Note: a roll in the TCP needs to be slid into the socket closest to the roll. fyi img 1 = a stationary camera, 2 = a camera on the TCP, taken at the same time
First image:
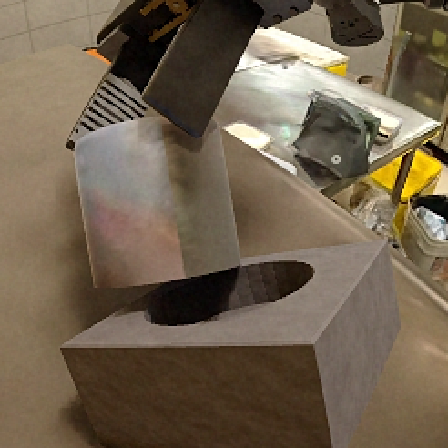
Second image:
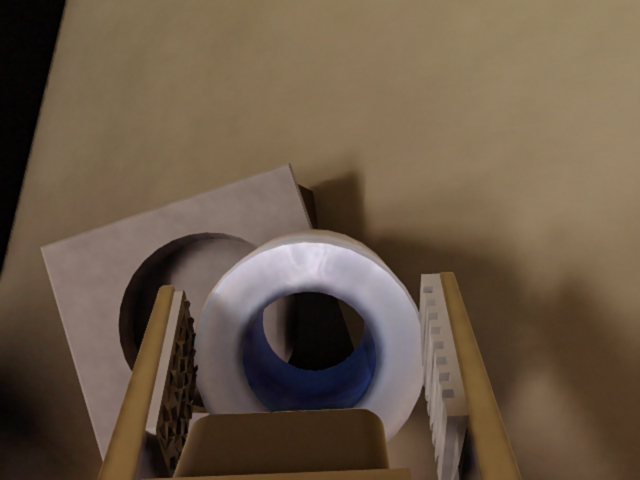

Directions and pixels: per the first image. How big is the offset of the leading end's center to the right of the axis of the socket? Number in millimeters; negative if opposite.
-18.6
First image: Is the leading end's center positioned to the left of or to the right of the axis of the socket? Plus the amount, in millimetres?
Left, 18.6 mm
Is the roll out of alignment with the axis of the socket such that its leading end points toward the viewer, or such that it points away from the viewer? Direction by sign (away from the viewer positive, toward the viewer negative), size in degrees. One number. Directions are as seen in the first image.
-6
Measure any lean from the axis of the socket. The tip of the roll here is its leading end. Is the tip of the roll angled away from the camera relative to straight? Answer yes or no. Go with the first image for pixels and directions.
no
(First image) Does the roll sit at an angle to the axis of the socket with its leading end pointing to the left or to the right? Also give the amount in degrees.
Left, 8°
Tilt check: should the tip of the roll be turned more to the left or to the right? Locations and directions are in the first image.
right
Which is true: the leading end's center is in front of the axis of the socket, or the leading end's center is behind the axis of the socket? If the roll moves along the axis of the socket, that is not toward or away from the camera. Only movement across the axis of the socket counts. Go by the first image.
Behind
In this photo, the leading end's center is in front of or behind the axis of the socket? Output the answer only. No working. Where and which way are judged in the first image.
Behind
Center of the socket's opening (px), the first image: [228, 289]
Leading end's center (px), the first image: [167, 273]
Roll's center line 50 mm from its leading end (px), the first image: [147, 144]
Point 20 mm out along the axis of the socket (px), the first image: [211, 229]
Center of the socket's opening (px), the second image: [207, 321]
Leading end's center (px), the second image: [313, 320]
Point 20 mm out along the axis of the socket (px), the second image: [195, 320]
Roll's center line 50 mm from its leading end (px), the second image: [309, 355]
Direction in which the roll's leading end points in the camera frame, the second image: [0.01, -0.05, 1.00]
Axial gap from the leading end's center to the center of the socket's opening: 5.2 mm
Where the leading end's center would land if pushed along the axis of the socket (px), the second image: [314, 320]
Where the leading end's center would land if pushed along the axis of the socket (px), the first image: [171, 286]
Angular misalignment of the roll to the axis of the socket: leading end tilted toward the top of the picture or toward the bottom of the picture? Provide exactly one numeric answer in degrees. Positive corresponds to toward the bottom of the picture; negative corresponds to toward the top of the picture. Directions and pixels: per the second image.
-10
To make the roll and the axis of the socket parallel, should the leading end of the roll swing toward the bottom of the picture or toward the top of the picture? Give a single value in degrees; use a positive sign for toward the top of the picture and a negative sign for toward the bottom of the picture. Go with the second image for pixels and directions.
-10
